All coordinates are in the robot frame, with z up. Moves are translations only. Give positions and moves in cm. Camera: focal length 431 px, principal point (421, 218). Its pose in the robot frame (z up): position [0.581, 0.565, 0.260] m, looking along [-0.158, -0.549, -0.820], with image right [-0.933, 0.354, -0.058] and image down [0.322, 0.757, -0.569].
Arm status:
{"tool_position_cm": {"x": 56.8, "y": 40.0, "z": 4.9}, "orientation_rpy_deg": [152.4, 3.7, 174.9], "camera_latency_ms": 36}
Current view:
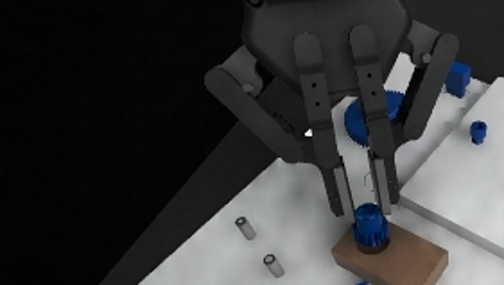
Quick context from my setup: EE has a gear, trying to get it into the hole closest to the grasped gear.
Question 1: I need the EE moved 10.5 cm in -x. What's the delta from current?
{"x": -10.5, "y": 0.0, "z": 0.0}
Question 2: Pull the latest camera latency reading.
36 ms
